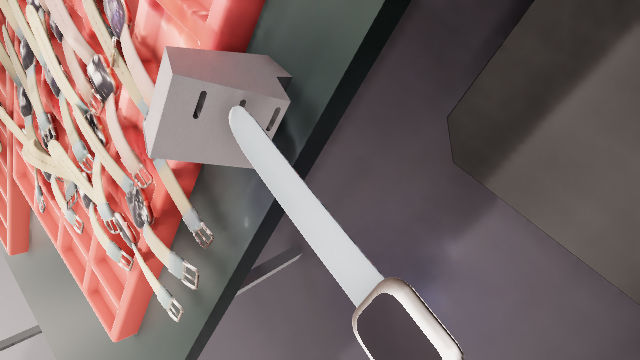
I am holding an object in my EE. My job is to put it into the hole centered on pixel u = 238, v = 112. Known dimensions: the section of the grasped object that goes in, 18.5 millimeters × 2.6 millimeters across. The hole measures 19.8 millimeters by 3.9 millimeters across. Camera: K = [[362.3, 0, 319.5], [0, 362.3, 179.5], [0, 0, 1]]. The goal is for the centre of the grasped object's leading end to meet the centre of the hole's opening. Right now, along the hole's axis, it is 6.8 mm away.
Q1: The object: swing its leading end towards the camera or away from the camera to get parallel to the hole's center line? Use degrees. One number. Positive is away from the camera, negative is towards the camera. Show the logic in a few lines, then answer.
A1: If it were straight, the object would be seen about 37° from end-on
It's seen about 43° from end-on
Its back end leans 43 - 37 = 6° away from the camera, so its leading end points towards the camera
Final answer: 6
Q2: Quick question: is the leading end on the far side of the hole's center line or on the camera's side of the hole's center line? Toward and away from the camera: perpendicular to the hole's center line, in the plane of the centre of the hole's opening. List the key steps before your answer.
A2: Leading end at (231, 111), hole at (238, 112)
Gap along the axis ≈ 6.8 mm
Pushed straight in, it lands at (228, 104)
Its miss has a component of 11.0 px towards the camera
Scale that way ≈ 1.35 px/mm
Offset = 11.0 / 1.35 = 8.1 mm
Final answer: Camera's side
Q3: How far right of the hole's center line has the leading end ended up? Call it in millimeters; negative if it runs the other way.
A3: -3.8
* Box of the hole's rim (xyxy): [231, 99, 245, 125]
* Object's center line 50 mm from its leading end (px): (272, 166)
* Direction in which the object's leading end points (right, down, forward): [-0.55, -0.67, 0.51]
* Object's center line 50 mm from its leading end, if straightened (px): (254, 168)
